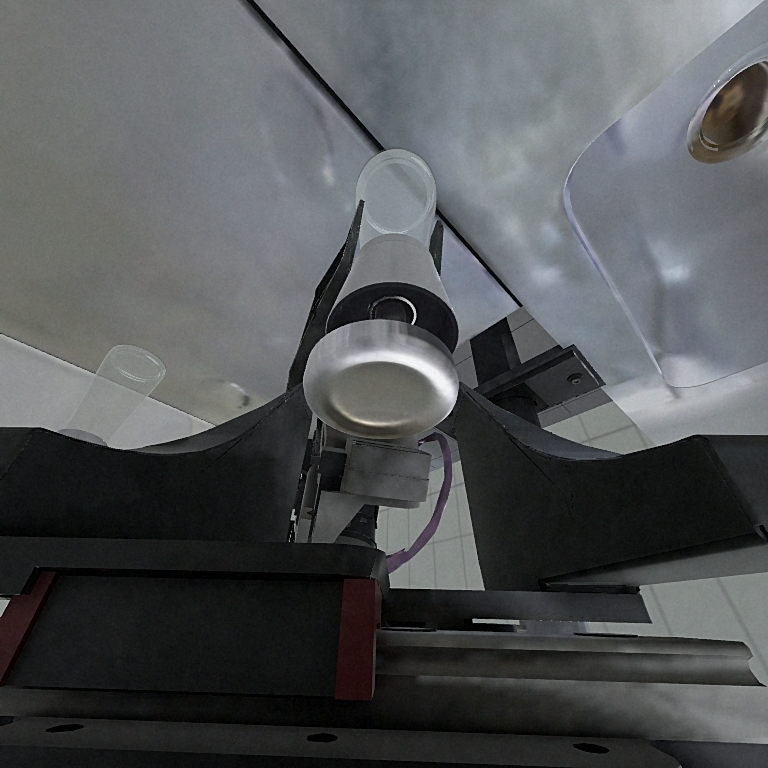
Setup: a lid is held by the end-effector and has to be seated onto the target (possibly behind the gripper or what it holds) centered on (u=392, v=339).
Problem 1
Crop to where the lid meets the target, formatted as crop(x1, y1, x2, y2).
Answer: crop(290, 230, 530, 470)
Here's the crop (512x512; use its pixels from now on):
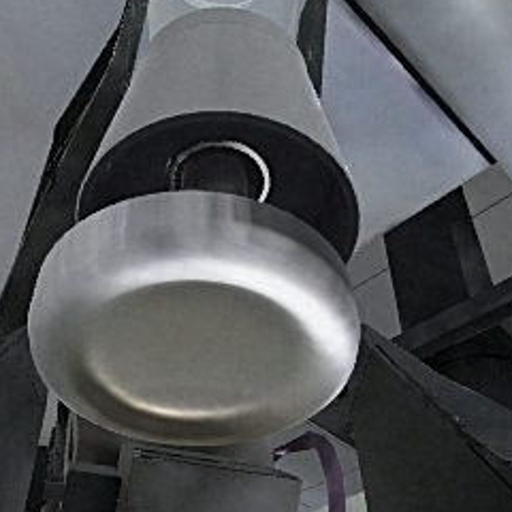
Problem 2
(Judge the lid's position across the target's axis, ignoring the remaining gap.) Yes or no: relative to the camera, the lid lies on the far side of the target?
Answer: Yes
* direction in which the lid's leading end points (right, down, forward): [0.02, -0.76, 0.65]
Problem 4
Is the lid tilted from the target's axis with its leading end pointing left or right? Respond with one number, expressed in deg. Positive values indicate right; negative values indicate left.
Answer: -1
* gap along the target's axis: 20 mm
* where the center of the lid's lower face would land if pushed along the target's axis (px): [198, 249]
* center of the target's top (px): [217, 234]
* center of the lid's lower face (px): [194, 316]
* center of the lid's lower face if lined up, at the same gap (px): [215, 301]
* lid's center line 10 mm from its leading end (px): [193, 354]
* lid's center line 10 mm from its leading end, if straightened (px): [192, 354]
